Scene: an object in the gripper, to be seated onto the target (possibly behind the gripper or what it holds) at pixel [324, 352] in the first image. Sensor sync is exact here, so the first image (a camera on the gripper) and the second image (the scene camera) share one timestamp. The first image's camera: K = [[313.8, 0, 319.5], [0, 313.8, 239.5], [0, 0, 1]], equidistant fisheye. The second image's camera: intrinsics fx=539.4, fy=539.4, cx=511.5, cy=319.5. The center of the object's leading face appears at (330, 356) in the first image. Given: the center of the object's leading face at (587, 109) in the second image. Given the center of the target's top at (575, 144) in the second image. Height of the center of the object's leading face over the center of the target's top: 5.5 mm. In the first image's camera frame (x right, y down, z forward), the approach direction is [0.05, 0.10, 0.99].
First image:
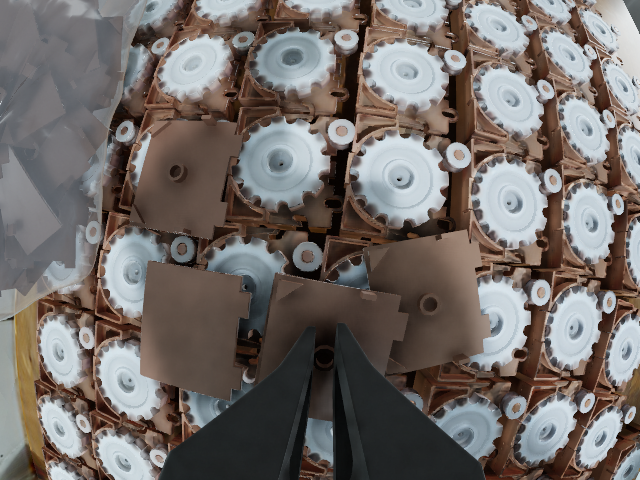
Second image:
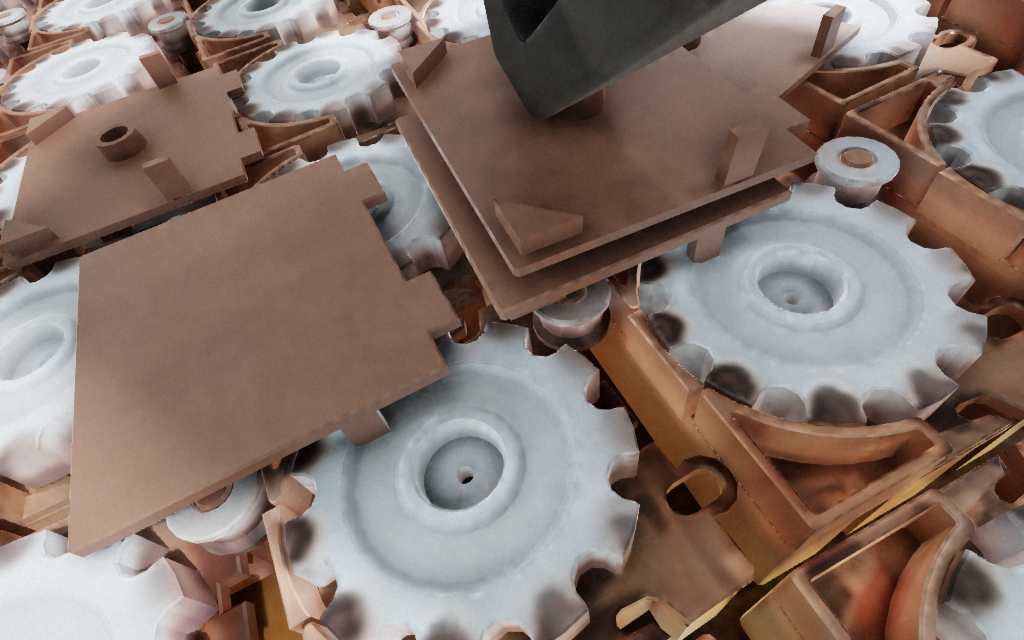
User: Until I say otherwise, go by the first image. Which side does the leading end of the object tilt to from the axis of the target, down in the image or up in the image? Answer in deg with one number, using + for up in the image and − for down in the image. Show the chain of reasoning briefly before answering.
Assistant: Leading end at (330, 356)
10 mm back along its center line: (331, 365)
If it were straight, that would be at (330, 363)
The difference has a component of 1.7 px down in the image
At about 2.59 px/mm, that's 1.7 / 2.59 = 0.7 mm
Its rear end leans asin(0.7 / 10) = 4° that way, so its leading end points up in the image
Answer: +4

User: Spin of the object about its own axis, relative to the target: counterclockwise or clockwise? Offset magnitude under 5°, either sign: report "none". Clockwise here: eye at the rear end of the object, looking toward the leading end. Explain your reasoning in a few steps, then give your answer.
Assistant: Across its leading end, its midline runs from (265, 343) to (395, 365)
Matched to the target, that would run from (265, 342) to (395, 366)
So it's rolled about 1° counterclockwise
Answer: none

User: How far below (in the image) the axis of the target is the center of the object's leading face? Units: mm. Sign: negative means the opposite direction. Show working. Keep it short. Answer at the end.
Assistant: Leading end at (330, 356), target at (324, 352)
Gap along the axis ≈ 5.5 mm
Pushed straight on, it lands at (331, 352)
Its miss has a component of 0.2 px down in the image
Scale that way ≈ 2.32 px/mm
Offset = 0.2 / 2.32 = 0.1 mm
Answer: +0.1

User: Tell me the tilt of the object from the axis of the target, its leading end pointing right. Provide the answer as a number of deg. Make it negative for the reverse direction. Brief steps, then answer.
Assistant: Leading end at (330, 356)
10 mm back along its center line: (331, 365)
If it were straight, that would be at (330, 363)
The difference has a component of 0.8 px right
At about 2.78 px/mm, that's 0.8 / 2.78 = 0.3 mm
Its rear end leans asin(0.3 / 10) = 2° that way, so its leading end points left
Answer: -2
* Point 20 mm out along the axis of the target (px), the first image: (321, 366)
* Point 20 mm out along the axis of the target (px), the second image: (569, 27)
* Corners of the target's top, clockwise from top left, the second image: (391, 118), (624, 35), (820, 179), (498, 315)
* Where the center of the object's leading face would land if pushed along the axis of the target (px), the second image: (588, 137)

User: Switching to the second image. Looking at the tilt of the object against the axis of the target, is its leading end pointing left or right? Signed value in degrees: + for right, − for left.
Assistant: -4

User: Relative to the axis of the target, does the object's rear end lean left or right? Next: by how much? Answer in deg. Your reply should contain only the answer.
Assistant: Right, 4°
